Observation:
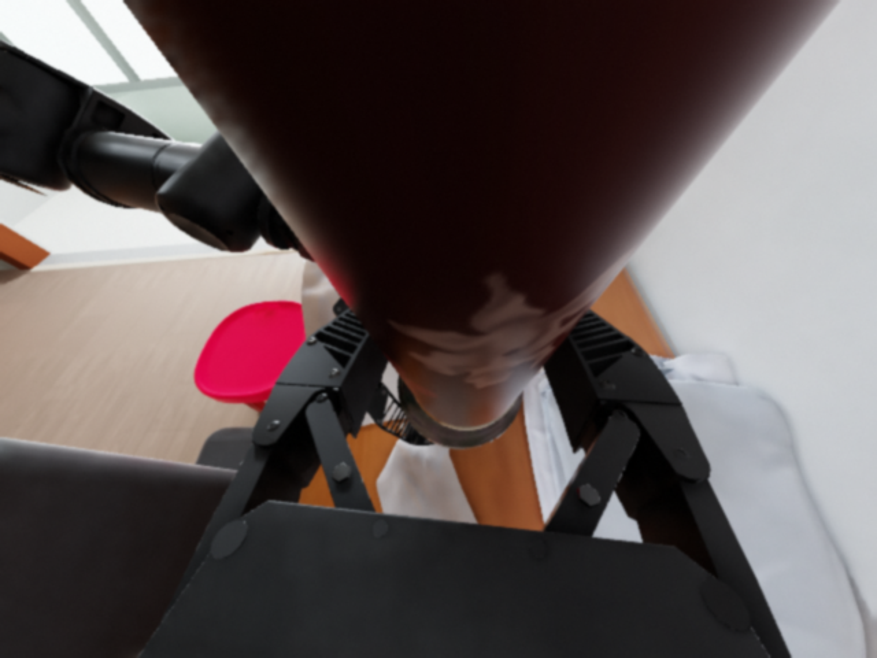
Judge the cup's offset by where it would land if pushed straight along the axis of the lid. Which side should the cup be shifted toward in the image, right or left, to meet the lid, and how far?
Left, 3.1 mm
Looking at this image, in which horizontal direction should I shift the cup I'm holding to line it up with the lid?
To the left.
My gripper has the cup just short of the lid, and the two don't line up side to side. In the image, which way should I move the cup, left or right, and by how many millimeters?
Left, 3.1 mm
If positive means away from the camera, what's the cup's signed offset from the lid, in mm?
-8.4 mm
